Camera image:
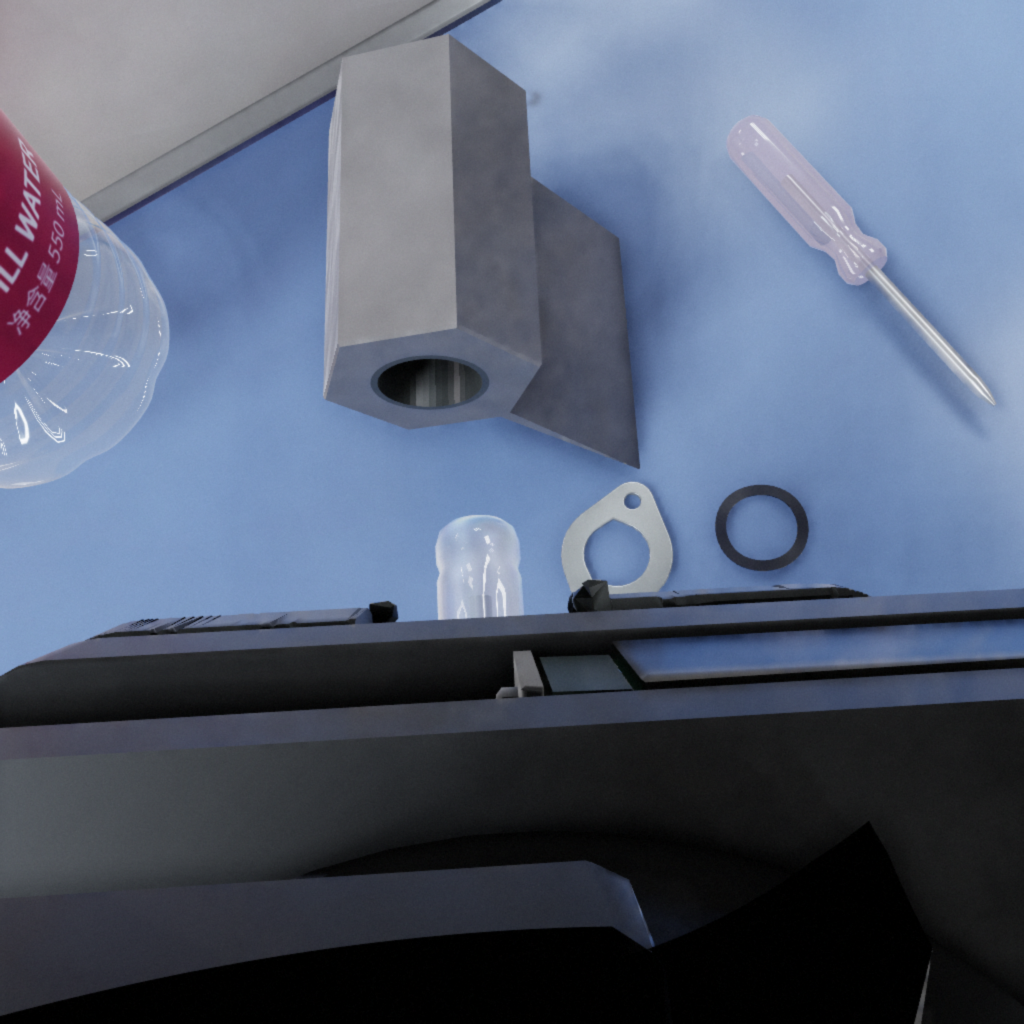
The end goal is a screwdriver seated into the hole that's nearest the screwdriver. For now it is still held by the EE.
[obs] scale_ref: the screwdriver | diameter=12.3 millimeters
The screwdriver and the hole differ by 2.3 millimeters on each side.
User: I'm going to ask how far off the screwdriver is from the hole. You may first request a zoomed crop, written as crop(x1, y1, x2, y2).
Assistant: crop(300, 250, 750, 700)
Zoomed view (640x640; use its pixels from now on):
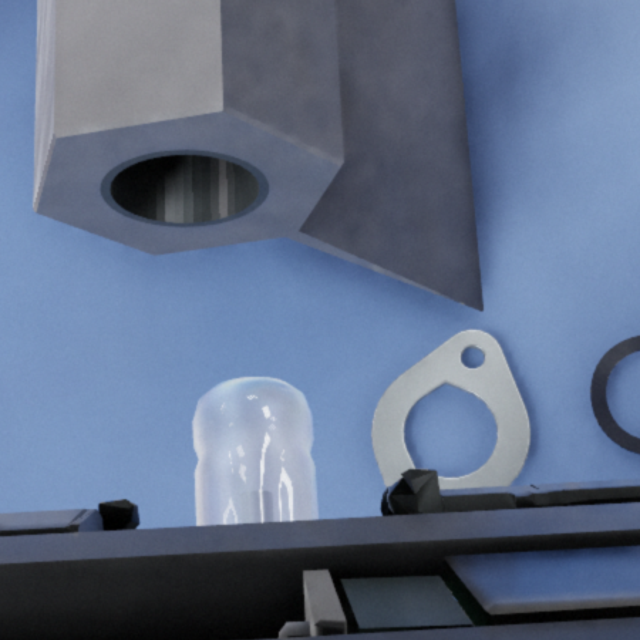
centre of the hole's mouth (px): (185, 190)
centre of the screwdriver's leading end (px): (250, 383)
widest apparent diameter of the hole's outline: 149 px
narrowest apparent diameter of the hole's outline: 68 px
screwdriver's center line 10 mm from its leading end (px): (255, 475)
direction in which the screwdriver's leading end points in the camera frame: [-0.06, -0.94, 0.34]
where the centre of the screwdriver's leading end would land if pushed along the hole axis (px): (243, 159)
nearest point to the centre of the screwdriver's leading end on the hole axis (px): (189, 407)

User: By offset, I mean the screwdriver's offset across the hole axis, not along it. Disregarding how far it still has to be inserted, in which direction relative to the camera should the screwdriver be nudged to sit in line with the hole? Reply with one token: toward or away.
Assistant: away

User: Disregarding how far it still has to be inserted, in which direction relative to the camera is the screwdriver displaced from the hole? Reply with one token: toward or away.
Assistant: toward

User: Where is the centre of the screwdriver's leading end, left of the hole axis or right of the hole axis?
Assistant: right

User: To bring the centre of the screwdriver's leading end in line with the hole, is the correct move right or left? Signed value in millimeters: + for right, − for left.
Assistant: -7

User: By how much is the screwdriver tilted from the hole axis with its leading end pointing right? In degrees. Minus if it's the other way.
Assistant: -1

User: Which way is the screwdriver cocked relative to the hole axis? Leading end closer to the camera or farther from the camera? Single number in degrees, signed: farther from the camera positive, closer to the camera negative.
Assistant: 0
